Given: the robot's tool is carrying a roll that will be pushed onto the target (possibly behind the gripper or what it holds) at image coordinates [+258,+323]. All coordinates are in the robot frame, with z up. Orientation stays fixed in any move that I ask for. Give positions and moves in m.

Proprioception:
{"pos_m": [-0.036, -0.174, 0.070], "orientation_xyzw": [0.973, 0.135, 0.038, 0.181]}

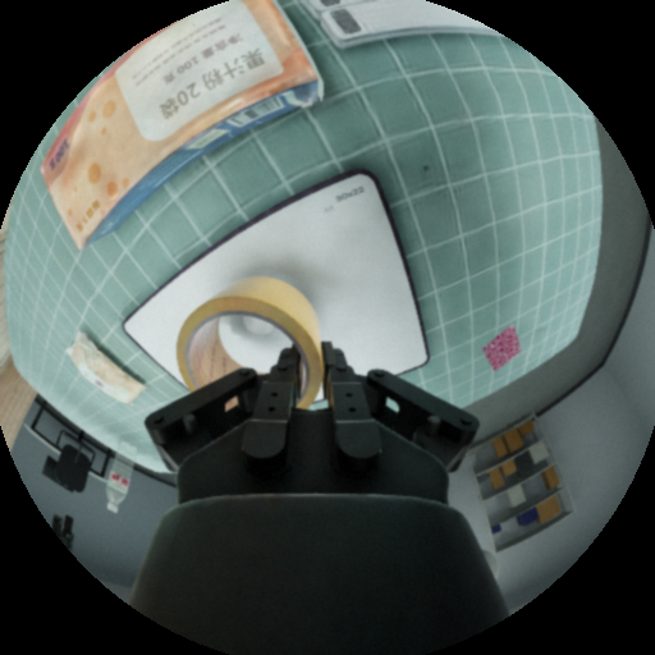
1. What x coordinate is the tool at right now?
-0.036 m
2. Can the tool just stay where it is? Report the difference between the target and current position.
[0.000, 0.000, 0.000]
